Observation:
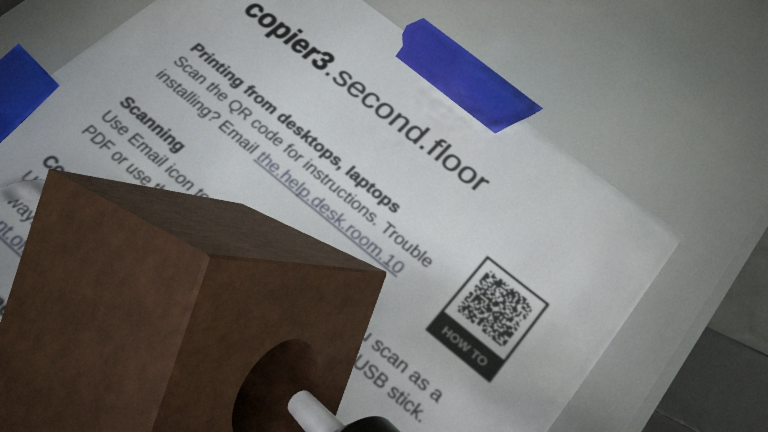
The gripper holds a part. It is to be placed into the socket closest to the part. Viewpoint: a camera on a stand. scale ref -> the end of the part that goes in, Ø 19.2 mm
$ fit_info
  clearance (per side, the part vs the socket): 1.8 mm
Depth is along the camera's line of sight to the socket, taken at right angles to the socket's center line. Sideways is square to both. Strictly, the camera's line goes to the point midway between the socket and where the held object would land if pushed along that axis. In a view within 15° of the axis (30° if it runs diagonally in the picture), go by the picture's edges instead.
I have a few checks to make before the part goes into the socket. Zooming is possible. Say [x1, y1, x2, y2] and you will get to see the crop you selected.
[170, 242, 360, 432]
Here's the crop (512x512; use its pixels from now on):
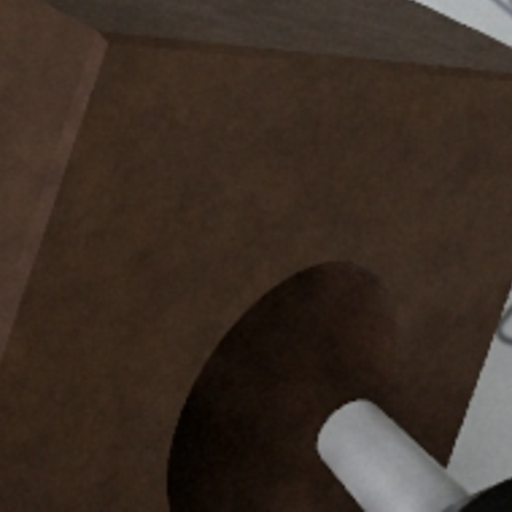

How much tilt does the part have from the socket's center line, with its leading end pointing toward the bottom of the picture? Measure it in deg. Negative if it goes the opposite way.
-11

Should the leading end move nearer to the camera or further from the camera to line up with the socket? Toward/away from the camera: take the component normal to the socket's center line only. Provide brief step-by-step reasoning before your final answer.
Leading end at (345, 428), socket at (288, 407)
Gap along the axis ≈ 1.1 mm
Pushed straight in, it lands at (335, 421)
Its miss has a component of 47.4 px further from the camera
Scale that way ≈ 7.52 px/mm
Offset = 47.4 / 7.52 = 6.3 mm
So: nearer

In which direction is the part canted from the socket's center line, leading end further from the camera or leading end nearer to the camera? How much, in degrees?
further, 5°
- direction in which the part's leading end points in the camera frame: [-0.62, -0.44, 0.65]
